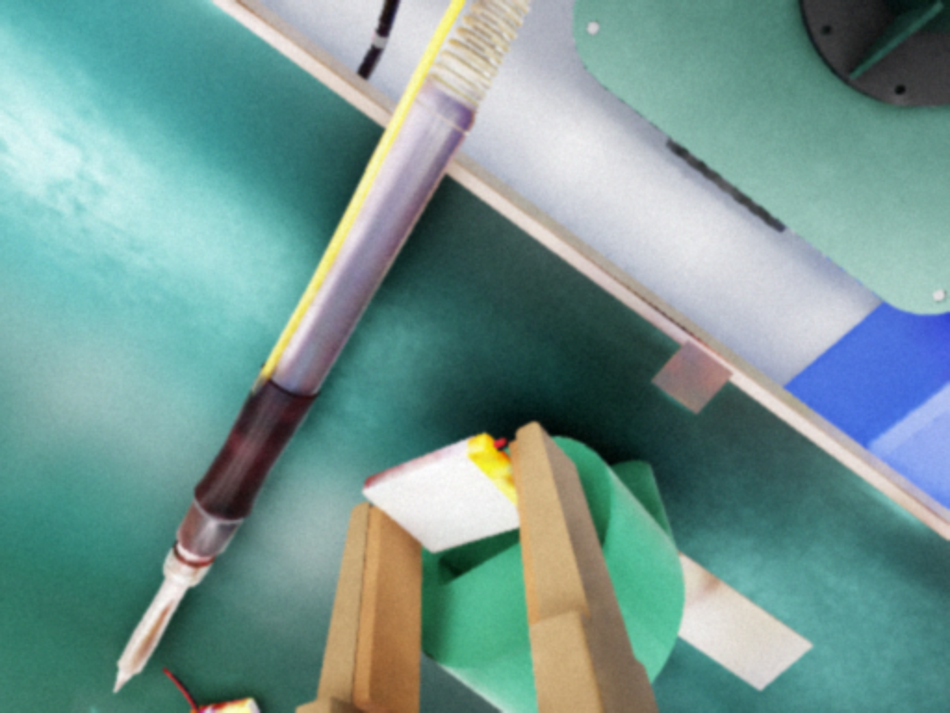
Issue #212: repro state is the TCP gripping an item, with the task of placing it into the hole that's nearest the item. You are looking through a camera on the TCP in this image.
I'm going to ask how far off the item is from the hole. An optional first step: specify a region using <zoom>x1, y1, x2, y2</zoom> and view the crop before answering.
<zoom>370, 410, 640, 680</zoom>
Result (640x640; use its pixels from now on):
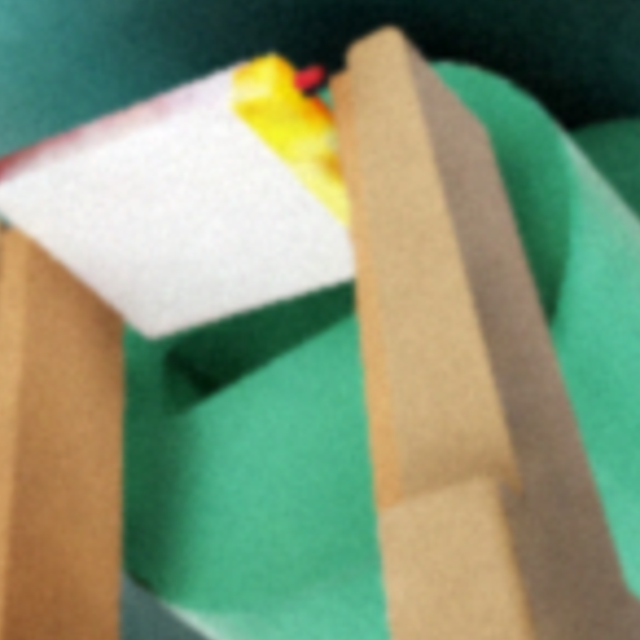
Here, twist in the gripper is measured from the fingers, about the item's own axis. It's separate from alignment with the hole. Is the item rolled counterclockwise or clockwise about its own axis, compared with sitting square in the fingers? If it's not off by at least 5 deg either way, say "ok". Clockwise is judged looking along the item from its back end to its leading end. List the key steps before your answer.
Across its leading end, its midline runs from (152, 328) to (437, 241)
Square in the fingers, that would run from (149, 344) to (437, 224)
So it's rolled about 7° clockwise
=> clockwise
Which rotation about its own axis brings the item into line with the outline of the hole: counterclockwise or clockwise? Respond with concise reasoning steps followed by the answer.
Across its leading end, its midline runs from (152, 328) to (437, 241)
Matched to the hole, that would run from (148, 360) to (435, 209)
So it's rolled about 14° clockwise
=> counterclockwise
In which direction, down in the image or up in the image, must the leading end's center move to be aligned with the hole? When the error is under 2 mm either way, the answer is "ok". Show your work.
Leading end at (287, 286), hole at (308, 301)
Gap along the axis ≈ 2.5 mm
Pushed straight in, it lands at (306, 303)
Its miss has a component of 3.3 px down in the image
Scale that way ≈ 12.71 px/mm
Offset = 3.3 / 12.71 = 0.3 mm
=> ok
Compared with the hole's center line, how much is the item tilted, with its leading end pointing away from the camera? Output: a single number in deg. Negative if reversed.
1
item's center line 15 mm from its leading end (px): (180, 169)
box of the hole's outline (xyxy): [162, 184, 470, 417]
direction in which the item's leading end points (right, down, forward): [0.55, 0.71, 0.44]
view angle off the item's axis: 51 deg
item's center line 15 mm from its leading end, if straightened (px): (169, 176)
